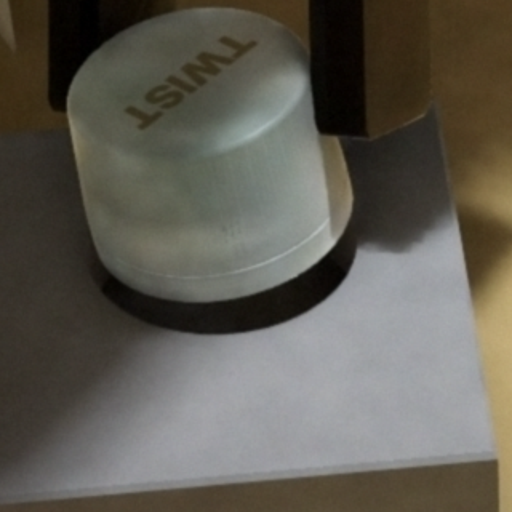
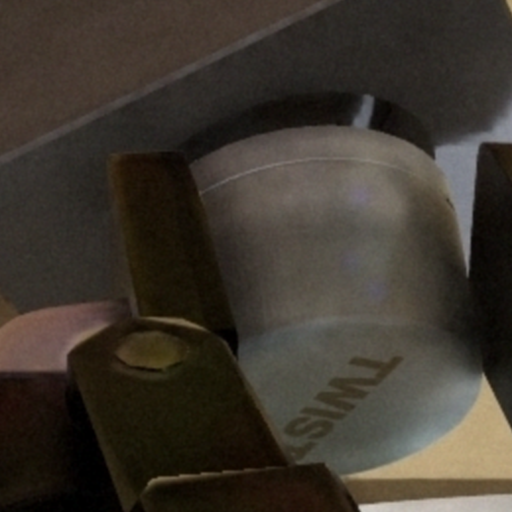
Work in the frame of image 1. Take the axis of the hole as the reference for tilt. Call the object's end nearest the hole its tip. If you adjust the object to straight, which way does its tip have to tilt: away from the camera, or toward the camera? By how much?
Away from the camera, 1.6 degrees

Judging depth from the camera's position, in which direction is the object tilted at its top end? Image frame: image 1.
Away from the camera's position

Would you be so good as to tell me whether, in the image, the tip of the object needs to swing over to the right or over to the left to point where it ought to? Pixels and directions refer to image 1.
It needs to swing 7.5° over to the left.

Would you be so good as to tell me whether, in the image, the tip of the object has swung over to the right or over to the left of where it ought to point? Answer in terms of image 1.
It has swung 7.5° over to the right.

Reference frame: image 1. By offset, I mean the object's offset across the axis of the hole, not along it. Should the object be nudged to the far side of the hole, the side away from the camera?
No

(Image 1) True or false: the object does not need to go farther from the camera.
True

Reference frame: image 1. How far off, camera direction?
0.7 mm too far from the camera.
